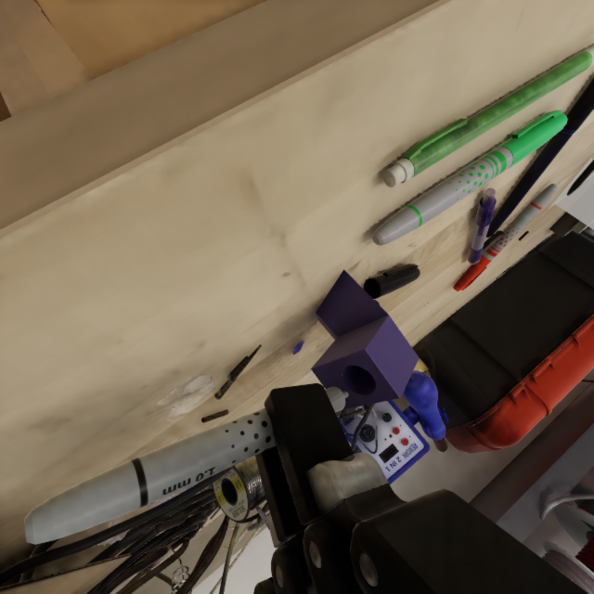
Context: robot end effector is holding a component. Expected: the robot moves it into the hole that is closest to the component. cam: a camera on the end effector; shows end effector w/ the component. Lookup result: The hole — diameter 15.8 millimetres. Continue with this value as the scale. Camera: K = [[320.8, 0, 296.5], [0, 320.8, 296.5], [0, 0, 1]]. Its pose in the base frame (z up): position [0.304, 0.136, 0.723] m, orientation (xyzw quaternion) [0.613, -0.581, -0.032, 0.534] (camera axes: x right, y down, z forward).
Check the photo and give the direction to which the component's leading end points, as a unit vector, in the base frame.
[-0.11, -0.99, 0.11]
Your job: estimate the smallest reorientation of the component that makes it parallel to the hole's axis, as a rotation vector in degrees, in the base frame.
[24, -2, 6]
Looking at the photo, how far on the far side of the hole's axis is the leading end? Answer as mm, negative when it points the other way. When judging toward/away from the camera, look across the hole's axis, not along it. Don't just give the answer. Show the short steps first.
Leading end at (347, 393), hole at (358, 380)
Gap along the axis ≈ 8.7 mm
Pushed straight in, it lands at (356, 380)
Its miss has a component of 1.5 px away from the camera
Scale that way ≈ 1.55 px/mm
Offset = 1.5 / 1.55 = 1.0 mm
Answer: +1.0
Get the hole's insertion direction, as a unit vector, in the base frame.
[0.00, -0.96, -0.30]
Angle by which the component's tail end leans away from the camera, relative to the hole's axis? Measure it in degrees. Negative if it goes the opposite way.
-9
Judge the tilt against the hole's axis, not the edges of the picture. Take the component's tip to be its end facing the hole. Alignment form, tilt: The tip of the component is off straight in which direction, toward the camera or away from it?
The tip is off straight by 9° away from the camera.
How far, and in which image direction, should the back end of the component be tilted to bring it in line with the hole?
23° to the right
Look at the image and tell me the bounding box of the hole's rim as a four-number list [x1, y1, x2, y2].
[342, 365, 375, 395]
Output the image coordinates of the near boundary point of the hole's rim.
(365, 369)
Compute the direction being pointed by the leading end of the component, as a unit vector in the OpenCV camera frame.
[0.77, -0.09, 0.64]
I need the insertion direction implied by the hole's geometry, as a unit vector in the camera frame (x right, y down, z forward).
[0.54, -0.44, 0.72]
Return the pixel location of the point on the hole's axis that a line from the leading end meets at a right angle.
(349, 393)
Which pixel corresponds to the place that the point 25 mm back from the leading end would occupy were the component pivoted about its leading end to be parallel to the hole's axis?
(317, 439)
